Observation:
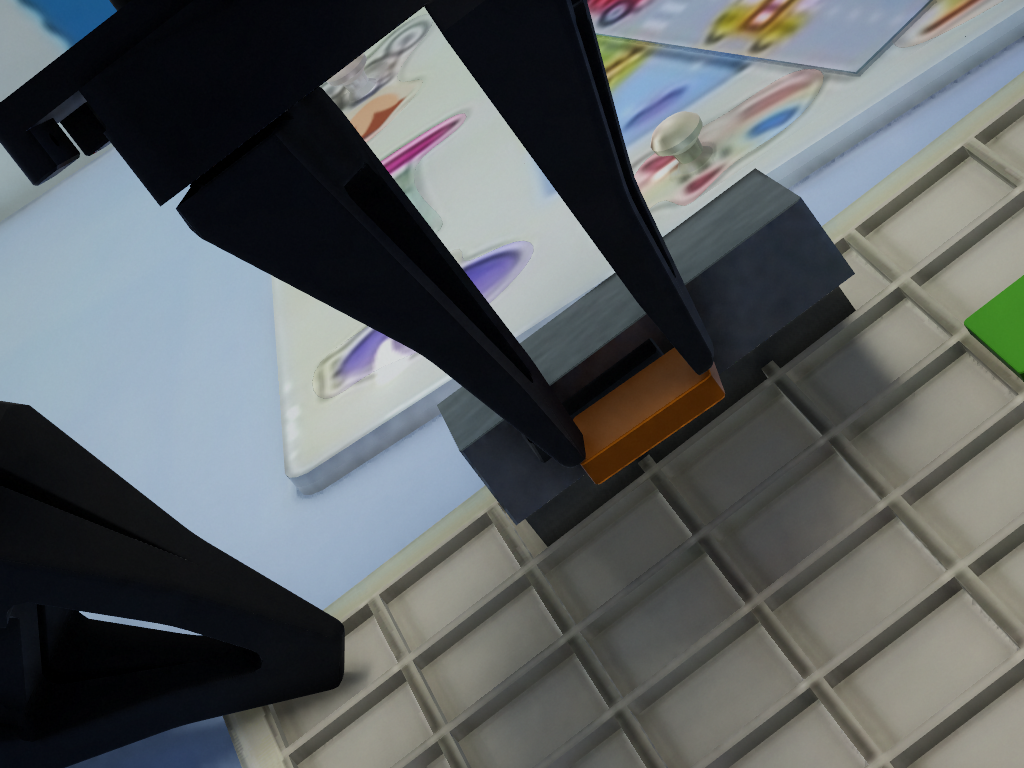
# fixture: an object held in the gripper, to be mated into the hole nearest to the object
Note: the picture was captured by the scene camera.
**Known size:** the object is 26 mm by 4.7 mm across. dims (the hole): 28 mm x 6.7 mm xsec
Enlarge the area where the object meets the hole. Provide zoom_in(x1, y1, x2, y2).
zoom_in(480, 170, 880, 570)
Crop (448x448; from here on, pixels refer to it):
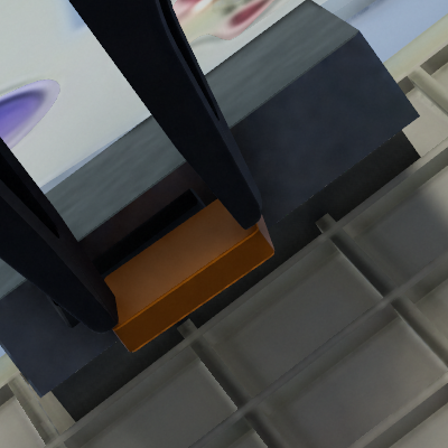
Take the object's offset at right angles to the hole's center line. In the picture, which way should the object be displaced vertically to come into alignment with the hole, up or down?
Down
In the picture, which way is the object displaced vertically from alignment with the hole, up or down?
Up
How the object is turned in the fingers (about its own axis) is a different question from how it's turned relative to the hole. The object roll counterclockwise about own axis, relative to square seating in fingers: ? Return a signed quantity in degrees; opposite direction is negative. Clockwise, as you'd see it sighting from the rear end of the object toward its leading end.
-1
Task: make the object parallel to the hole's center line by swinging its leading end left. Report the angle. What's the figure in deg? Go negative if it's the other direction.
5
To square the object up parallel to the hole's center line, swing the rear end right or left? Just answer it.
right
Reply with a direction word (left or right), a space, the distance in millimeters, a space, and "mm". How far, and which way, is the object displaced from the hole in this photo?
right 6.9 mm
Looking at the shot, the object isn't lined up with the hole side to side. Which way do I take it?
Left
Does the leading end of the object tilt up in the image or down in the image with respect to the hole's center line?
up
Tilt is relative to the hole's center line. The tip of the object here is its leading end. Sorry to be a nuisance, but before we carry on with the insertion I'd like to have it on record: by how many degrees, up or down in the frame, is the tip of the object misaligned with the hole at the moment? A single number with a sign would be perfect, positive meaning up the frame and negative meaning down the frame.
+5°
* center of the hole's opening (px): [131, 258]
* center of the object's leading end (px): [180, 241]
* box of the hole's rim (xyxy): [45, 186, 216, 329]
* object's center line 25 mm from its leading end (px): [193, 290]
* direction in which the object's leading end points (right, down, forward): [-0.03, -0.28, 0.96]
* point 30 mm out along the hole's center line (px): [162, 299]
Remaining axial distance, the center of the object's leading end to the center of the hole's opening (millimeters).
Hard to tell when looking along the axis: probably 0 to 32 mm. A side view would settle it.
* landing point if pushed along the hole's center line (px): [175, 235]
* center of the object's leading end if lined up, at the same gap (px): [135, 264]
